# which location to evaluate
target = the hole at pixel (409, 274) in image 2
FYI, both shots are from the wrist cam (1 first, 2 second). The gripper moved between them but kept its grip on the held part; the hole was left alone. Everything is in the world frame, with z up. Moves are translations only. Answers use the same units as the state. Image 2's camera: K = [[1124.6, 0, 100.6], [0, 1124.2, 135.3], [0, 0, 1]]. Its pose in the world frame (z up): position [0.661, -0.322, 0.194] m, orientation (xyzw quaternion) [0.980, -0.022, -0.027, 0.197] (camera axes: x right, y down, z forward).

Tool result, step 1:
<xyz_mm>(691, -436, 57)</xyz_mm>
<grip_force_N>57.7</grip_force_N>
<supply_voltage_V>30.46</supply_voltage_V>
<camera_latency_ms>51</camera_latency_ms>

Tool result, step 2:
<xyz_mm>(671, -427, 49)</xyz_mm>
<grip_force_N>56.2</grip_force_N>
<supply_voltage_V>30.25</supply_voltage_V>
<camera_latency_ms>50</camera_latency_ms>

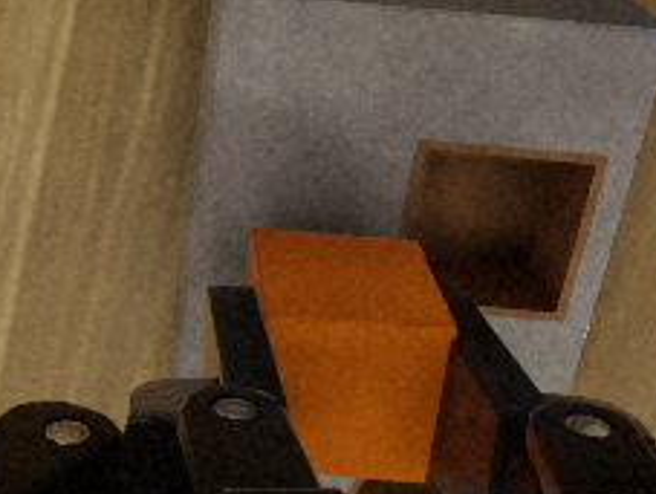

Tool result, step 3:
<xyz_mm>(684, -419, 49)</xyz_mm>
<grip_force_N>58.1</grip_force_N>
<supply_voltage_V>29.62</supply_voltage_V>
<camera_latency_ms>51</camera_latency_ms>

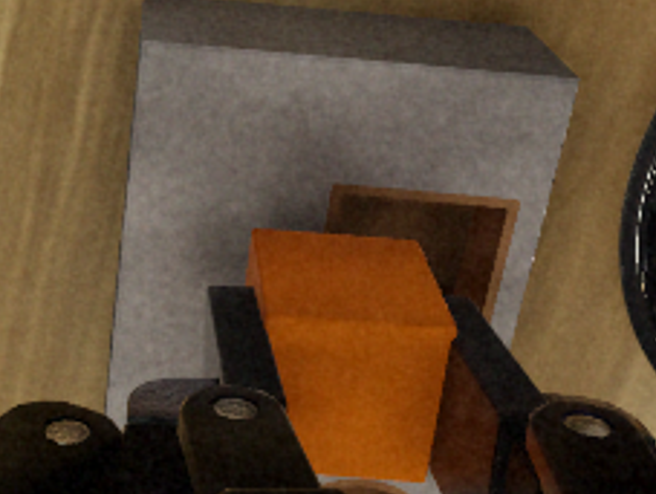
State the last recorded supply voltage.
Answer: 29.62 V

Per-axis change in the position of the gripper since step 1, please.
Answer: (-7, 17, -8)

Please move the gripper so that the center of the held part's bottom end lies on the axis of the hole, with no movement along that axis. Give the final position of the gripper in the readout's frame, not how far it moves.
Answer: (700, -419, 49)
